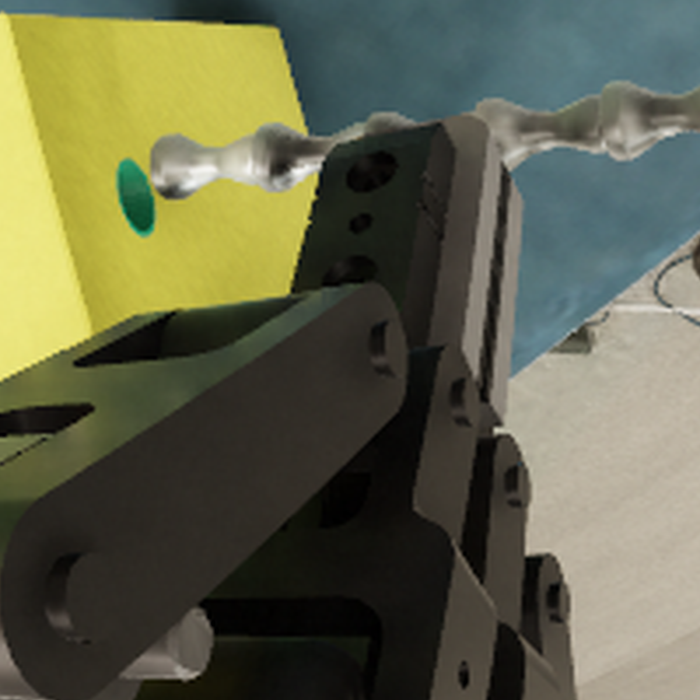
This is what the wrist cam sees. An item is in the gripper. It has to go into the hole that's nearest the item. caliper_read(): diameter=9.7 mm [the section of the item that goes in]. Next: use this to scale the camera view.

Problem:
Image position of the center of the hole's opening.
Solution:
x=136, y=197
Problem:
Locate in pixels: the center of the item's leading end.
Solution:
x=166, y=168
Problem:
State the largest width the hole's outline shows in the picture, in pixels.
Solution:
71 px
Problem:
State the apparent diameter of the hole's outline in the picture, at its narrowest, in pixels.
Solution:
30 px
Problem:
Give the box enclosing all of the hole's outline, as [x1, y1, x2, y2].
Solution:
[118, 163, 153, 232]
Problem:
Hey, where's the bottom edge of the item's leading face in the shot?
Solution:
x=171, y=200
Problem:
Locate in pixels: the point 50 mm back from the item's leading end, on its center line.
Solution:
x=482, y=135
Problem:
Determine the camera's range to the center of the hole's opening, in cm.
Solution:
19.2 cm
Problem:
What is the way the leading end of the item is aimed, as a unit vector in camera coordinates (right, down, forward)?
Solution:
[-0.87, 0.13, 0.48]
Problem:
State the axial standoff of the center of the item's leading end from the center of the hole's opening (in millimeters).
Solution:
7 mm
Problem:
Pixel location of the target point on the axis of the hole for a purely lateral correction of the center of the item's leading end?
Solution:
x=179, y=186
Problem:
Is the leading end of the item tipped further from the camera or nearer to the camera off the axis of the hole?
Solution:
further
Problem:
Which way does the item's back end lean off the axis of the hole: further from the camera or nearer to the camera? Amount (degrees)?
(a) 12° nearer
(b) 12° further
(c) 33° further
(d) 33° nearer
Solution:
a
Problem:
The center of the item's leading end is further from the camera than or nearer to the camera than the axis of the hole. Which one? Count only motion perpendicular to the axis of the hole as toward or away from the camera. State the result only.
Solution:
nearer
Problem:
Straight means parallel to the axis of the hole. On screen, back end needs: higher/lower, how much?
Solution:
Higher, 8°
